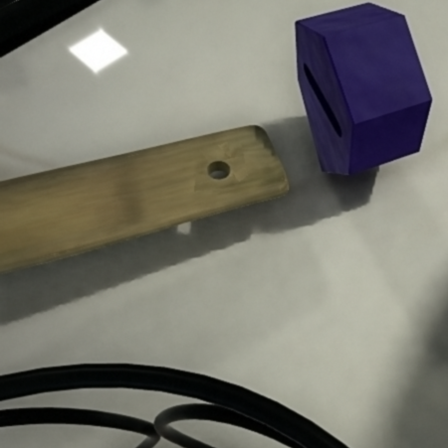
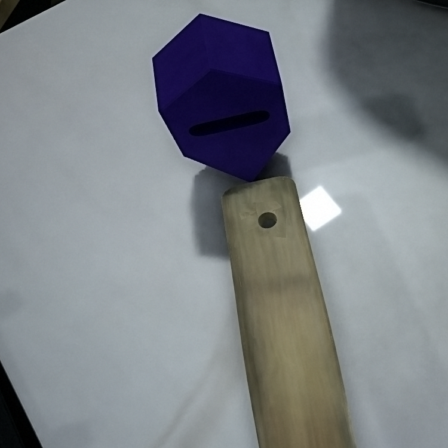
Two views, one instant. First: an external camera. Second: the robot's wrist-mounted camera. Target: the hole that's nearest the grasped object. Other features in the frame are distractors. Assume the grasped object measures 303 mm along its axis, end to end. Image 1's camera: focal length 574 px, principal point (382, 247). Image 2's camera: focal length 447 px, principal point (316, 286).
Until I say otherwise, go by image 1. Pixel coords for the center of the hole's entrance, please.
(322, 99)

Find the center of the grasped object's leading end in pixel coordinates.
(275, 157)

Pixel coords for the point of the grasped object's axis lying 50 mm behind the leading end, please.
(95, 201)

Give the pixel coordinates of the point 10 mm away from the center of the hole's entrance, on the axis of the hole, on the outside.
(289, 109)

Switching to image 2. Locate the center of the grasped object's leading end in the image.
(257, 185)

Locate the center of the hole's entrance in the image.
(229, 123)

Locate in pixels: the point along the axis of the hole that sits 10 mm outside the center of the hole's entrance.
(234, 147)

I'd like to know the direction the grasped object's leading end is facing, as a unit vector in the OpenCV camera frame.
[-0.21, -0.86, 0.46]

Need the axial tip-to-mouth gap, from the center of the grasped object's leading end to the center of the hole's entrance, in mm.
16.4 mm

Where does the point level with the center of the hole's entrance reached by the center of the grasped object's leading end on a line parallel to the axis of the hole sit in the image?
(249, 148)

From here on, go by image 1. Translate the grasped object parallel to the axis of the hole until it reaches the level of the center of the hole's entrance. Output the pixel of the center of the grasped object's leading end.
(326, 141)

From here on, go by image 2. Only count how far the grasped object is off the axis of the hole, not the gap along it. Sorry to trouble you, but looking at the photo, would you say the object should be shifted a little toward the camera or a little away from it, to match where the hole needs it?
toward

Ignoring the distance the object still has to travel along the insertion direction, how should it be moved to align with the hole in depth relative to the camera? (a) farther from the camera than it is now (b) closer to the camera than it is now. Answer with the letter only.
b

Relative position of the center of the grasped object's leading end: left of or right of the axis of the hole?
right

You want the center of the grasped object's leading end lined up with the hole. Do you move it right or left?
left

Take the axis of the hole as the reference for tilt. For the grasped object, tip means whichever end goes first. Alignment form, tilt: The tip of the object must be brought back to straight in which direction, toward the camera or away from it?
The tip must be brought back 7° toward the camera.

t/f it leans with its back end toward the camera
true

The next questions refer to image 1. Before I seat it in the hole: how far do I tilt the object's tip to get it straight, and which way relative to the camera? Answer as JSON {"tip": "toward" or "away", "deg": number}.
{"tip": "toward", "deg": 6}

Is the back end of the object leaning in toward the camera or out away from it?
toward

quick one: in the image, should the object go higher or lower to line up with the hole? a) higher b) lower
a

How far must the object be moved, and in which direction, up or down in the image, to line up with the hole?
11.7 mm up
